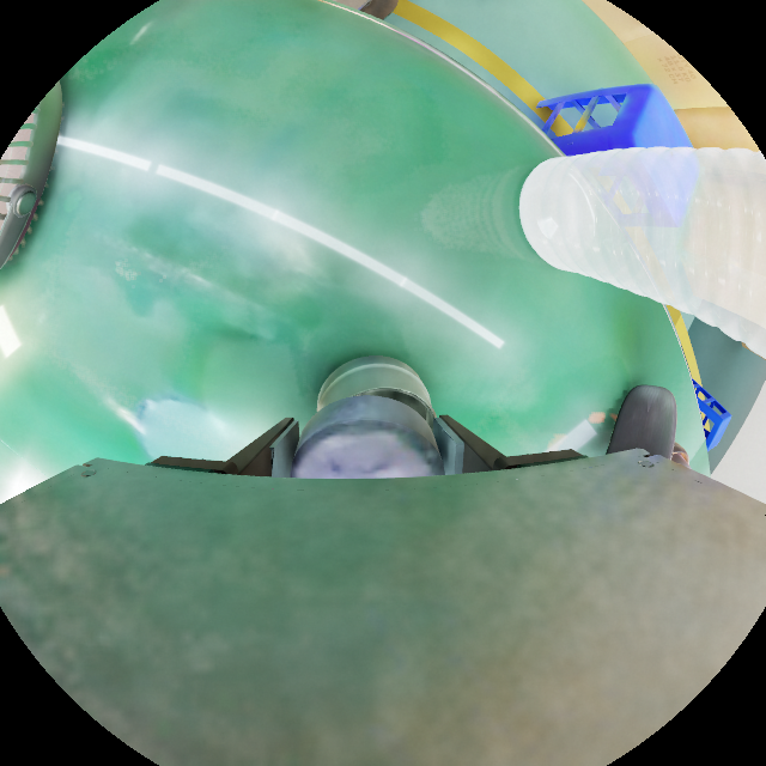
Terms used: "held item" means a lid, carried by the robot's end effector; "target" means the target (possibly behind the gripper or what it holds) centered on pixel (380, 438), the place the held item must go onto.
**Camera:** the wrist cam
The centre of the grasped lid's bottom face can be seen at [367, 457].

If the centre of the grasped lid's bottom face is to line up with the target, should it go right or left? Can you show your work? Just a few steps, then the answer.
Leading end at [367, 457], target at [380, 438]
Gap along the axis ≈ 12.8 mm
Pushed straight on, it lands at [363, 439]
Its miss has a component of 16.7 px left
Scale that way ≈ 2.08 px/mm
Offset = 16.7 / 2.08 = 8.0 mm
Answer: right
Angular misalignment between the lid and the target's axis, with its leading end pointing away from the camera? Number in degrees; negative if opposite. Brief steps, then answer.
If it were straight, the lid would be seen about 42° from end-on
It's seen about 39° from end-on
Its rear end leans 42 - 39 = 3° toward the camera, so its leading end points away from the camera
Answer: 3
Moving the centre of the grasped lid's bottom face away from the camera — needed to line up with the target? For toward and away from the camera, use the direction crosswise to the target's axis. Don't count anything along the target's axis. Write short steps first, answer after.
Leading end at [367, 457], target at [380, 438]
Gap along the axis ≈ 12.8 mm
Pushed straight on, it lands at [363, 439]
Its miss has a component of 2.7 px toward the camera
Scale that way ≈ 1.61 px/mm
Offset = 2.7 / 1.61 = 1.7 mm
Answer: yes
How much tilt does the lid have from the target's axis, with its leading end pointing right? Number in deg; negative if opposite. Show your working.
Leading end at [367, 457]
10 mm back along its center line: [367, 471]
If it were straight, that would be at [370, 472]
The difference has a component of 2.6 px left
At about 2.37 px/mm, that's 2.6 / 2.37 = 1.1 mm
Its rear end leans asin(1.1 / 10) = 6° that way, so its leading end points right
Answer: 6
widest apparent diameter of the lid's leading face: 138 px
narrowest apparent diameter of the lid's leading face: 108 px
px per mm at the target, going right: 2.1
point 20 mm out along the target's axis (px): [388, 466]
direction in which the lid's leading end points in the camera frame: [-0.05, -0.42, 0.91]
